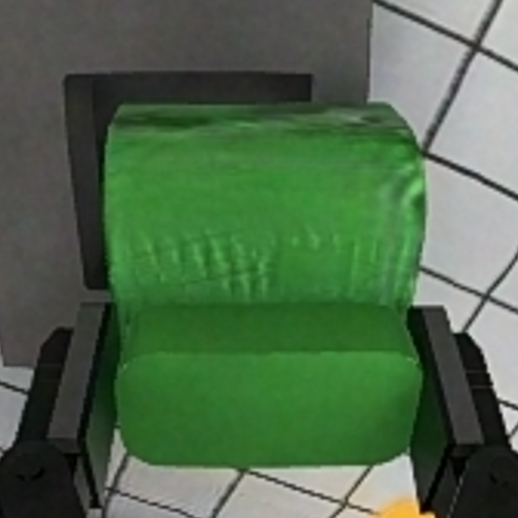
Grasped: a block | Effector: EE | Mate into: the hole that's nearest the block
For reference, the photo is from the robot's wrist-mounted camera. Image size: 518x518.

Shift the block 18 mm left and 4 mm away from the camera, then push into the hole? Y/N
No. Tilt the block's rear end 4° left, pivoting on its leading end. Then make that move, and push it straight in.

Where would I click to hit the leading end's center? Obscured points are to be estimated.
(255, 225)

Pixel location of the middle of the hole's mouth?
(190, 190)

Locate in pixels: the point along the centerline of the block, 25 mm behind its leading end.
(258, 271)

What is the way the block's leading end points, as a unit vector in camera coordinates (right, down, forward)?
[0.08, -0.49, 0.87]

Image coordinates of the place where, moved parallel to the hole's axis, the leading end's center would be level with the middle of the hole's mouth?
(258, 189)
